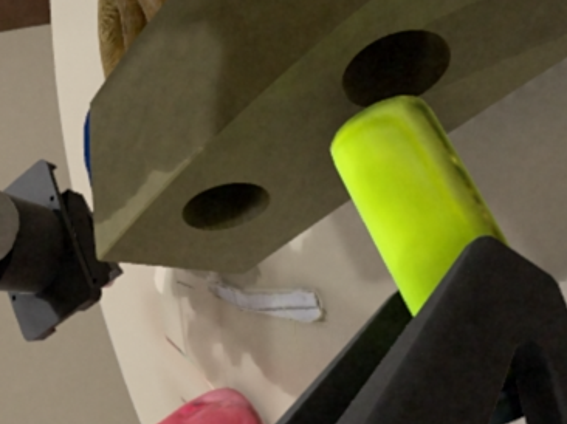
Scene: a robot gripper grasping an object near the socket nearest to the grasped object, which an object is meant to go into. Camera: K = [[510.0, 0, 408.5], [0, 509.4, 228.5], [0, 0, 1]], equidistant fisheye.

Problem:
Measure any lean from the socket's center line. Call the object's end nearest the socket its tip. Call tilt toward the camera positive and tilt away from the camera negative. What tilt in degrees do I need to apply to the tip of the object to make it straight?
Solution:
-10°

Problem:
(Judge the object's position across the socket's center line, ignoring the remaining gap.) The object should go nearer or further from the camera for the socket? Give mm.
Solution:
Nearer, 2 mm.

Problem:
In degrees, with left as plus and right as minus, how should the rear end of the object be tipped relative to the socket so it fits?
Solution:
+6°

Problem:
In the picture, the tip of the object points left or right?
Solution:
left

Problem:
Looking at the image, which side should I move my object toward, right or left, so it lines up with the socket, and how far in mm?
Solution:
Right, 6 mm

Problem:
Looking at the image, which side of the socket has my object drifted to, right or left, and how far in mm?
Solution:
Left, 6 mm

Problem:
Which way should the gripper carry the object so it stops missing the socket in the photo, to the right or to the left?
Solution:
It should carry it to the right.
